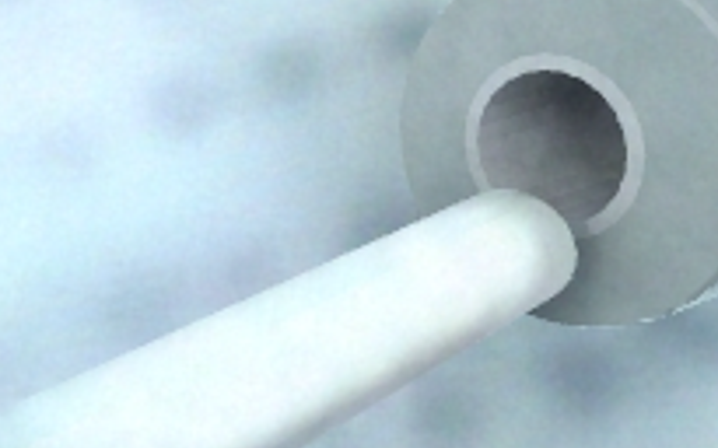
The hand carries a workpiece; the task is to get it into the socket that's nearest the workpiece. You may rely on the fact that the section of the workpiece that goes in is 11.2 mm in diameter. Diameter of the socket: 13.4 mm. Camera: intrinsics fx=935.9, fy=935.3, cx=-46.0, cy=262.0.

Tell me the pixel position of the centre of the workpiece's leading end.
[525, 239]
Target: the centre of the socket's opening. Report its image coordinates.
[546, 149]
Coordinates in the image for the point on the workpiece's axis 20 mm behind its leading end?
[351, 332]
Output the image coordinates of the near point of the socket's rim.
[620, 121]
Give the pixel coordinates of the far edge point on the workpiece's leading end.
[477, 252]
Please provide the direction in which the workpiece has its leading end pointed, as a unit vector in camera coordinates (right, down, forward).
[0.87, -0.37, 0.33]
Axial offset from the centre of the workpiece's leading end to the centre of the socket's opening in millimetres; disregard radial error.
4.1 mm
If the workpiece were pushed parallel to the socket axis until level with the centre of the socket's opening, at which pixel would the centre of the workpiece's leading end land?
[560, 226]
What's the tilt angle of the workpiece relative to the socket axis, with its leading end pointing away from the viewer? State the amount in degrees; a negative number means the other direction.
1
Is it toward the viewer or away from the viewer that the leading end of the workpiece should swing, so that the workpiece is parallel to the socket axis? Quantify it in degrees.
Toward, 1 degree
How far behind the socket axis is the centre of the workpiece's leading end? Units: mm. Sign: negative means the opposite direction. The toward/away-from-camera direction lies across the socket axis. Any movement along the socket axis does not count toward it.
1.5
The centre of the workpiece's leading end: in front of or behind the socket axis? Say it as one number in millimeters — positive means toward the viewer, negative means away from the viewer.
-1.5
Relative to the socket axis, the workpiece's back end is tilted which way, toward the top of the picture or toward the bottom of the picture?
Down
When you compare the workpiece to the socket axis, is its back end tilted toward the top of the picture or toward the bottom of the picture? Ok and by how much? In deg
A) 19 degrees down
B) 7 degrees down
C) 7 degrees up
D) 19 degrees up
B
